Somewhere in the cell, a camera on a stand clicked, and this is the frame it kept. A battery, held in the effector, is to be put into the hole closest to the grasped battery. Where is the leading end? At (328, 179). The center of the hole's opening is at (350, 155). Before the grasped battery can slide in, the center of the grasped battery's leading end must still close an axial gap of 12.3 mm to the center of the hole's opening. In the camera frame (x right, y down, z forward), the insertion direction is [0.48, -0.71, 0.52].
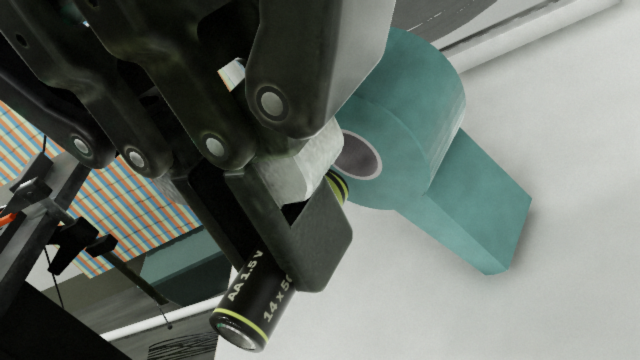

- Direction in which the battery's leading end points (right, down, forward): [0.42, -0.69, 0.59]
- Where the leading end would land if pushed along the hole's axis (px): (348, 150)
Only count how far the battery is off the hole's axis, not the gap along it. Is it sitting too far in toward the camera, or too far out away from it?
Too far in toward the camera
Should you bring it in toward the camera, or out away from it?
Out away from it
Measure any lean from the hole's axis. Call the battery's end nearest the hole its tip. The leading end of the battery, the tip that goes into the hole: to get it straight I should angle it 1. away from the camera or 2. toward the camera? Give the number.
2
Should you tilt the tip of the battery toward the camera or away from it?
toward
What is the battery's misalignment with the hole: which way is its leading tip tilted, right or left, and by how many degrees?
Left, 3 degrees
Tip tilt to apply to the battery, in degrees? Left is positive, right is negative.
-3°
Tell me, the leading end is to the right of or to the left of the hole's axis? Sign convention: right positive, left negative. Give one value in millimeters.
-1
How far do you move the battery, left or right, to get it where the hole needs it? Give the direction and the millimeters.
1 mm right
